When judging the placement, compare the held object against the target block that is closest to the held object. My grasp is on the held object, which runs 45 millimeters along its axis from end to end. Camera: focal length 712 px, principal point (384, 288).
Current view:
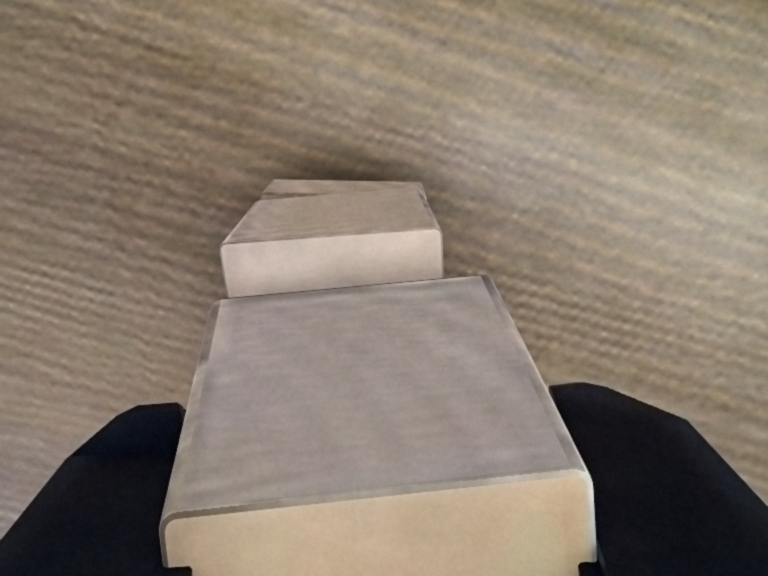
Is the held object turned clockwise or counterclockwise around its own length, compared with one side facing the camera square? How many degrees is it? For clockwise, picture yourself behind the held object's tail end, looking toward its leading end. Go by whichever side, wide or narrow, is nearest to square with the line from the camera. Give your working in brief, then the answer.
Across its leading end, its midline runs from (238, 411) to (497, 382)
Square to the camera, that would run from (236, 401) to (497, 393)
So it's rolled about 6° counterclockwise
Final answer: 6 degrees counterclockwise

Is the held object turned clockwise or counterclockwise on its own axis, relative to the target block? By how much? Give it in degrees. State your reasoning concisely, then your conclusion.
Across its leading end, its midline runs from (238, 411) to (497, 382)
Matched to the target block, that would run from (237, 408) to (498, 386)
So it's rolled about 2° counterclockwise
Final answer: 2 degrees counterclockwise

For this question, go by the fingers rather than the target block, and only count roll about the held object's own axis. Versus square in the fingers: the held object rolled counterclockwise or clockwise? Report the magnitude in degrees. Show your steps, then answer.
Across its leading end, its midline runs from (238, 411) to (497, 382)
Square in the fingers, that would run from (237, 407) to (498, 387)
So it's rolled about 2° counterclockwise
Final answer: 2 degrees counterclockwise

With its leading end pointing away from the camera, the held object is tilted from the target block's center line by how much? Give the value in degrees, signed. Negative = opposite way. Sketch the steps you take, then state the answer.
Leading end at (367, 397)
20 mm back along its center line: (371, 524)
If it were straight, that would be at (363, 499)
The difference has a component of 26.1 px away from the camera
At about 9.5 px/mm, that's 26.1 / 9.5 = 2.7 mm
Its tail end leans asin(2.7 / 20) = 8° that way, so its leading end points toward the camera
Final answer: -8

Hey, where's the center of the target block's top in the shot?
(339, 334)

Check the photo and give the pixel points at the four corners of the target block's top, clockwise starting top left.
(217, 243), (443, 226), (452, 417), (246, 431)

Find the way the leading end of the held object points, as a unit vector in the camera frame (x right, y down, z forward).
[-0.04, -0.44, 0.90]

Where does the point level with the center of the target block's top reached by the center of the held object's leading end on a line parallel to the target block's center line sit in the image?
(370, 335)

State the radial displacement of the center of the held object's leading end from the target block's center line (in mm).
4.3

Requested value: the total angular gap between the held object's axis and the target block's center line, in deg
8
